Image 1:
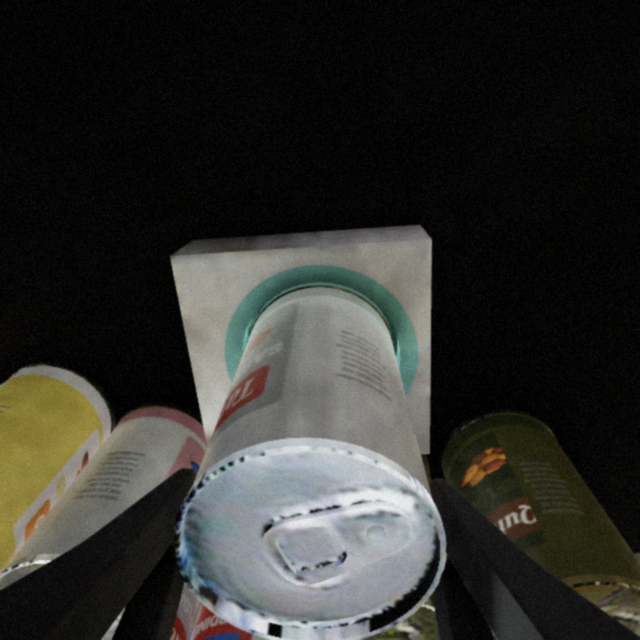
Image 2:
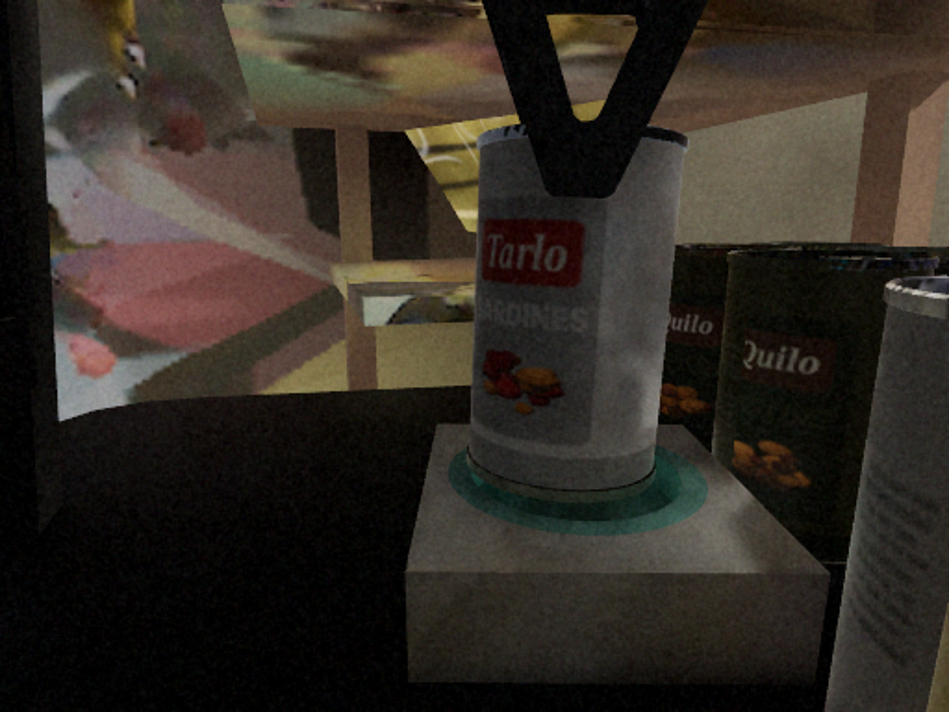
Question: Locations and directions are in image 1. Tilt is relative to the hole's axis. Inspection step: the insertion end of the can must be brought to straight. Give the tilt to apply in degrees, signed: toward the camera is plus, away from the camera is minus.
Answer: -2°
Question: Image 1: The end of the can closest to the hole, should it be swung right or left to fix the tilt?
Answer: It should be swung right.
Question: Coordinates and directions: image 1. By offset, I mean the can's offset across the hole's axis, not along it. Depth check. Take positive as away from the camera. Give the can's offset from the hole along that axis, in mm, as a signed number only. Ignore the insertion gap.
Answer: -4.3
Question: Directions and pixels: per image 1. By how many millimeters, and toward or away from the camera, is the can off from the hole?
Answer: 4.3 mm toward the camera.
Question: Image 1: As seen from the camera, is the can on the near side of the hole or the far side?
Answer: near
